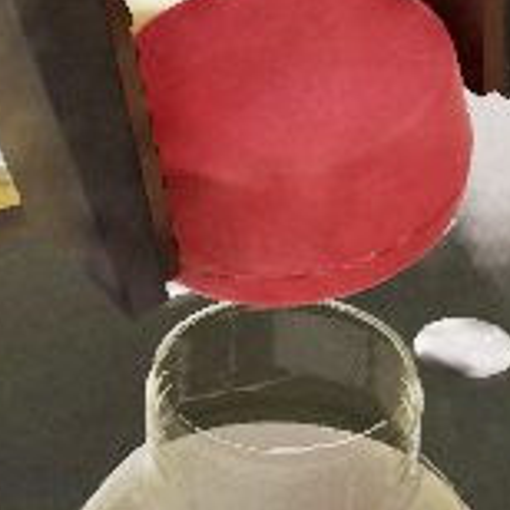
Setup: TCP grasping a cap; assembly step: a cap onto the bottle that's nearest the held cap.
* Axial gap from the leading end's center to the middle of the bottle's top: 18.1 mm
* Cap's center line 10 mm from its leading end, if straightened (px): [300, 115]
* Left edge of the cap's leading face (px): [131, 210]
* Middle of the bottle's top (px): [285, 367]

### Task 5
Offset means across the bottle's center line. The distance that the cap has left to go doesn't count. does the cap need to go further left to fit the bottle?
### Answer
yes

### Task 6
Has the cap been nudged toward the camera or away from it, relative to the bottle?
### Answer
Away from it

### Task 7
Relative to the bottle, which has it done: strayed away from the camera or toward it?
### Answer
away

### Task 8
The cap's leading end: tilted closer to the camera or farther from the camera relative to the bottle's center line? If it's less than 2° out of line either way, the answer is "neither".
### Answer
Farther

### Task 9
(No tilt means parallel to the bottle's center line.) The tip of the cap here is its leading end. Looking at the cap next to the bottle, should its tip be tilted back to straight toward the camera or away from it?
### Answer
Its tip should be tilted back toward the camera.
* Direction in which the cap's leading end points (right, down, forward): [0.12, 0.72, 0.68]
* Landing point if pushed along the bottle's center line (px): [292, 329]
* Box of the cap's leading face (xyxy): [131, 94, 467, 314]
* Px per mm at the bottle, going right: 8.9
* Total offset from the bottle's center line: 7.5 mm
